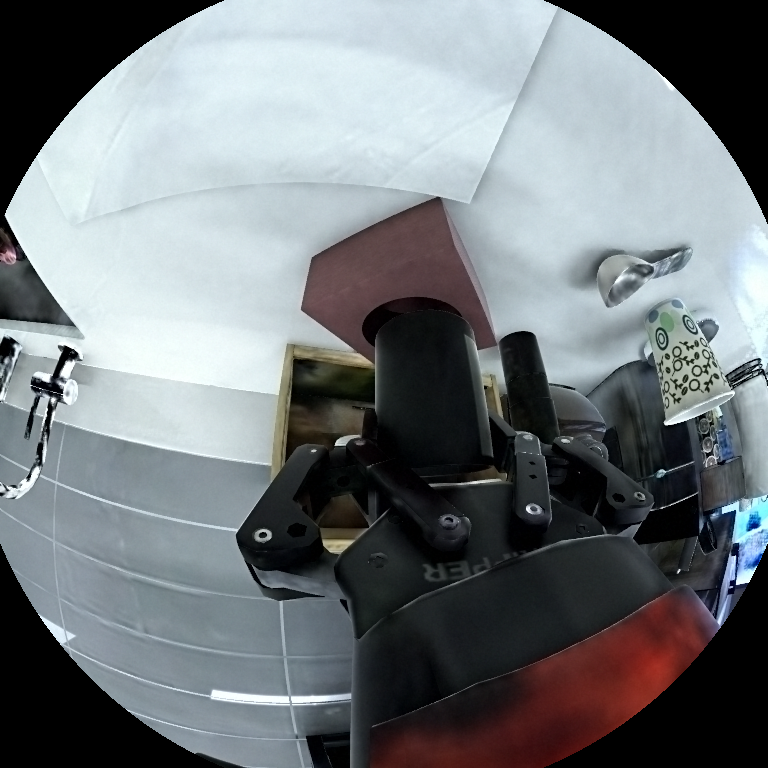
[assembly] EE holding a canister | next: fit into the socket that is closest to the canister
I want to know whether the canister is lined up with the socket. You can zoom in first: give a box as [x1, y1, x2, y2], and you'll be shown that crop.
[290, 200, 560, 470]
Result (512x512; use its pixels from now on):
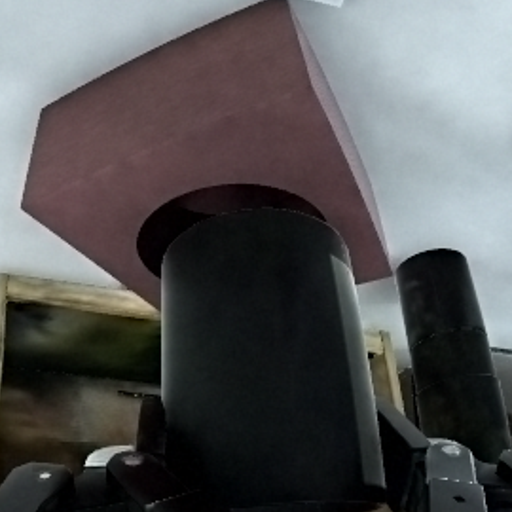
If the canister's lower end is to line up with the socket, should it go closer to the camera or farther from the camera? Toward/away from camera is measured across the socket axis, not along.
closer
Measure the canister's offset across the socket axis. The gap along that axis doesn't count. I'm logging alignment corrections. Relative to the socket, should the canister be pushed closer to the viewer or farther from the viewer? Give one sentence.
It should be pushed closer to the viewer.
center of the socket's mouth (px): (234, 247)
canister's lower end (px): (255, 261)
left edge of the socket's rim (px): (138, 255)
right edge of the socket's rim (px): (330, 240)
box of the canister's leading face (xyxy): [163, 204, 345, 304]
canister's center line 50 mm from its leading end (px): (267, 404)
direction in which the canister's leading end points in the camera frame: [-0.02, -0.92, 0.39]
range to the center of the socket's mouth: 18.3 cm
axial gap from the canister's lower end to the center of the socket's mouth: 4.1 mm
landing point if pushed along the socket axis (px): (254, 251)
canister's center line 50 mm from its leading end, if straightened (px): (266, 404)
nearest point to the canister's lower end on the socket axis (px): (234, 257)
